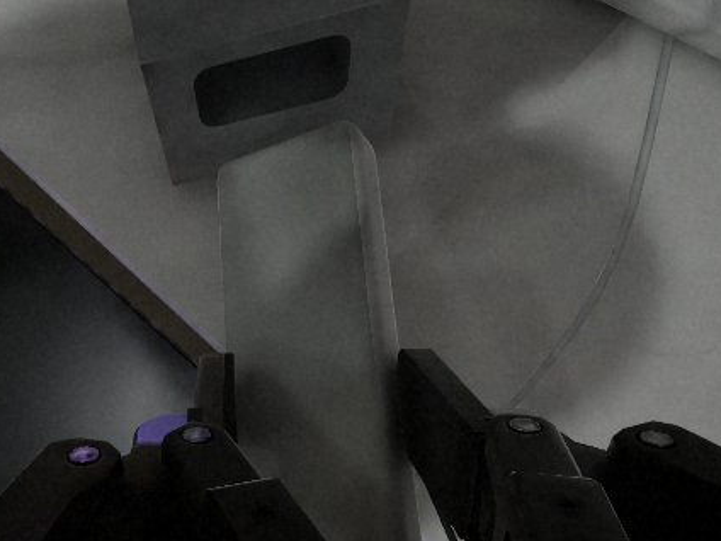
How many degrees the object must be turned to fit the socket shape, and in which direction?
26° clockwise
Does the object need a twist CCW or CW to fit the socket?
It needs a 26° twist CW.
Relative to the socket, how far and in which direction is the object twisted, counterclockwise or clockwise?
It's twisted 26° counterclockwise.
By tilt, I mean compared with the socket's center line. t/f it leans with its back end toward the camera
false
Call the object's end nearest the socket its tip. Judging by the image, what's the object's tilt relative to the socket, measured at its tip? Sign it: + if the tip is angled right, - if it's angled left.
10°
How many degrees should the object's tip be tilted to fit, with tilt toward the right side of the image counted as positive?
-10°
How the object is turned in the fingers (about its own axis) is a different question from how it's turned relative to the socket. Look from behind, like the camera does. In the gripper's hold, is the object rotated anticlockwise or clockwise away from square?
It's rotated anticlockwise by 33 degrees.
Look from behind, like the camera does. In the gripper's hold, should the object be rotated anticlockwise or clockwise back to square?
It should be rotated clockwise by 33 degrees.
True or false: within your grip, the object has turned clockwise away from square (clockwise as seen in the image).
False
